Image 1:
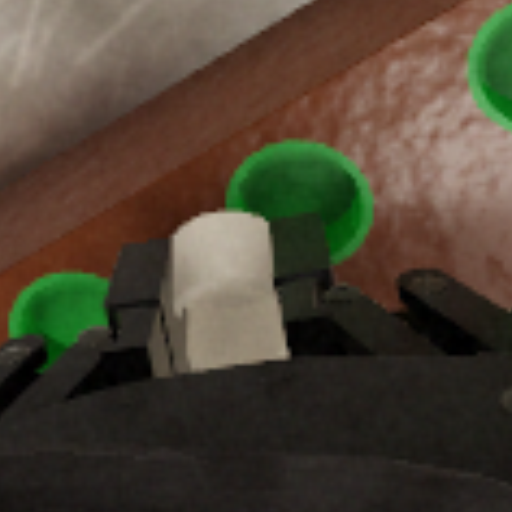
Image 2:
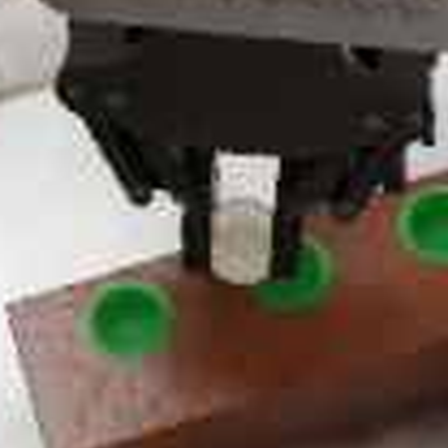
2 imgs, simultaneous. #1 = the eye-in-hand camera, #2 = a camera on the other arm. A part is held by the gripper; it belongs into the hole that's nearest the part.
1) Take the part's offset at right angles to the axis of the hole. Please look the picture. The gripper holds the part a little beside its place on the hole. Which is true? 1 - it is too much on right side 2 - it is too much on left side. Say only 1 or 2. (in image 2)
2

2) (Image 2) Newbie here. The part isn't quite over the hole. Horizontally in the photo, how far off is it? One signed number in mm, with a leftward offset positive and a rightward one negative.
+11 mm

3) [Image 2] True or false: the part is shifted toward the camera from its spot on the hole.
False

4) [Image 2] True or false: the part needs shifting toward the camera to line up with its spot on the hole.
True

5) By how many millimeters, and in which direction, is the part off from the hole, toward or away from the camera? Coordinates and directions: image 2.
2 mm away from the camera

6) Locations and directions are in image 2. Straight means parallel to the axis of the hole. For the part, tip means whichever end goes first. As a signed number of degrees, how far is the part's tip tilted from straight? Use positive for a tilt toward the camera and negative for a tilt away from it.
-10°
